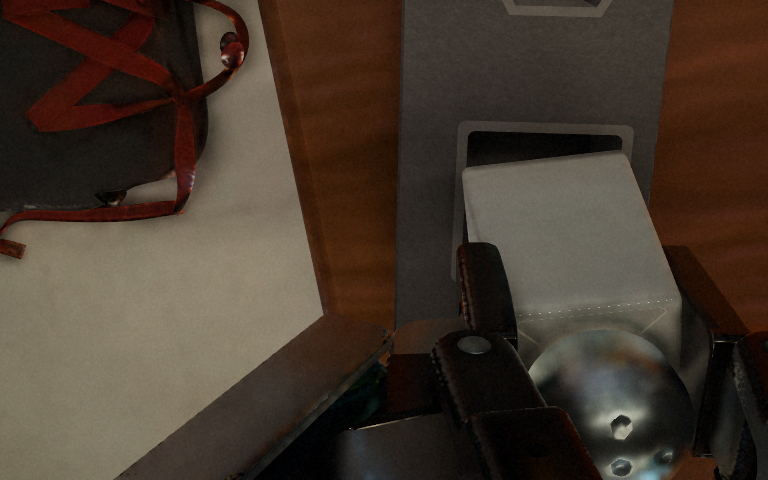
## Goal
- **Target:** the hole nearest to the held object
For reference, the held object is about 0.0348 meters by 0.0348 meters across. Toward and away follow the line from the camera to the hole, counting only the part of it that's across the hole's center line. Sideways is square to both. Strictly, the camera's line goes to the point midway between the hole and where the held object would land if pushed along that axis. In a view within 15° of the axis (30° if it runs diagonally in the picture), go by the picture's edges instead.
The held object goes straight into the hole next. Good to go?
No. Tilt the held object's rear end 6° toward the viewer, pivoting on its leading end. Turn it 9° clockwise, as seen from its rear end. Shift the held object 0.7 mm toward the viewer. Then push it straight in.
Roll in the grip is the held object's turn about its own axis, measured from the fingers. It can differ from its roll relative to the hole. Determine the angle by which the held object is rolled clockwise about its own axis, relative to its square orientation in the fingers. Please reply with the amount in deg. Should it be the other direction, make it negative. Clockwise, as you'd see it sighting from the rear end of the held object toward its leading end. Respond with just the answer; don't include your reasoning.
-7
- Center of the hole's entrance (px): [539, 206]
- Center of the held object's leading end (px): [546, 229]
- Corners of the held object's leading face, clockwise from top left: [460, 166], [625, 147], [627, 290], [475, 305]
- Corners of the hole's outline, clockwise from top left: [468, 130], [623, 135], [607, 278], [460, 273]
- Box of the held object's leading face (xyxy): [460, 147, 627, 305]
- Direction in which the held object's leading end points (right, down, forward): [0.03, -0.44, 0.90]
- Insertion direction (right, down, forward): [0.05, -0.34, 0.94]
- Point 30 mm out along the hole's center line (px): [555, 250]
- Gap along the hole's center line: 14.7 mm
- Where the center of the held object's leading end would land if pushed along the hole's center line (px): [539, 209]
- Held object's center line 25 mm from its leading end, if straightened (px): [562, 271]
